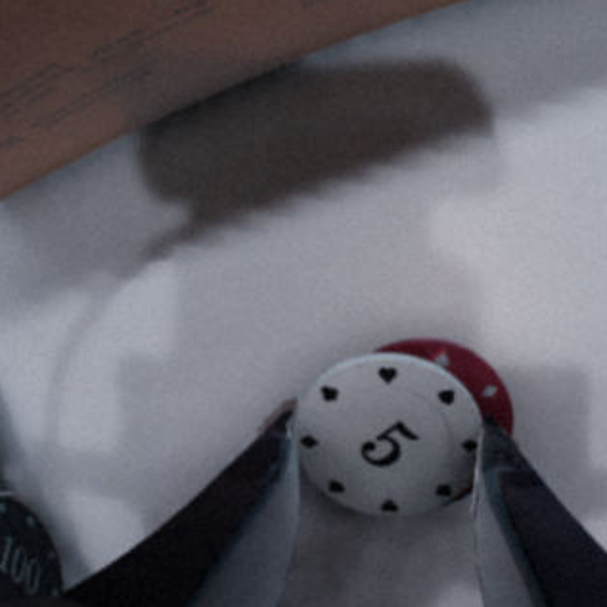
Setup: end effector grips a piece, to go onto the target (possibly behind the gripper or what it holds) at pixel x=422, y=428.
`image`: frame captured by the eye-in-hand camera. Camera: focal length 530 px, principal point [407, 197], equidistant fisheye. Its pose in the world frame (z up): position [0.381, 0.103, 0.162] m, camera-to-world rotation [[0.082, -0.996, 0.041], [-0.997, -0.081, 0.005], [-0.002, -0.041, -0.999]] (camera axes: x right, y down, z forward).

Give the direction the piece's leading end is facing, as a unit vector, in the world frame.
[0.12, -0.01, -0.99]
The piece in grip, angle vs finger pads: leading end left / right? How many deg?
Hard to tell from this view: probably between 22° left and 10° right. I'd look again from closer, or from another side.
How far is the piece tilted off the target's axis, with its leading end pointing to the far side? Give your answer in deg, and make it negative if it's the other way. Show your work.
If it were straight, the piece would be seen about 24° from end-on
It's seen about 31° from end-on
Its back end leans 31 - 24 = 7° to the far side, so its leading end points to the near side
Answer: -7
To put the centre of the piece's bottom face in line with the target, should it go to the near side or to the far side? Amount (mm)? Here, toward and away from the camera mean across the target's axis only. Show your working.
Leading end at [388, 437], target at [422, 428]
Gap along the axis ≈ 2.8 mm
Pushed straight on, it lands at [389, 432]
Its miss has a component of 4.5 px to the far side
Scale that way ≈ 4.23 px/mm
Offset = 4.5 / 4.23 = 1.1 mm
Answer: 1.1 mm to the near side
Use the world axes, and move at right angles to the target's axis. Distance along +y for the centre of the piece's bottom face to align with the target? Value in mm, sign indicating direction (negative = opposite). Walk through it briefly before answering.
Move right ≈ 7.1 mm, along [0.07, -1.00, 0.00]
Move to the far side ≈ -1.1 mm, along [-1.00, -0.07, 0.00]
y: 7.1 × -1.0 + -1.1 × -0.07 = -7.0 mm
Answer: -7.0
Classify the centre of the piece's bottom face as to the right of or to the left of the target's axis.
Left
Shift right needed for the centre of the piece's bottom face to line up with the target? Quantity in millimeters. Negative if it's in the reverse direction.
7.1
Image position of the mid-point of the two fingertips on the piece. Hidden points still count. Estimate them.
[389, 431]
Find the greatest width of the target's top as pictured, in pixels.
184
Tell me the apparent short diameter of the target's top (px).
163
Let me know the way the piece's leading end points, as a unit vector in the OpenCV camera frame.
[0.03, -0.08, 1.00]
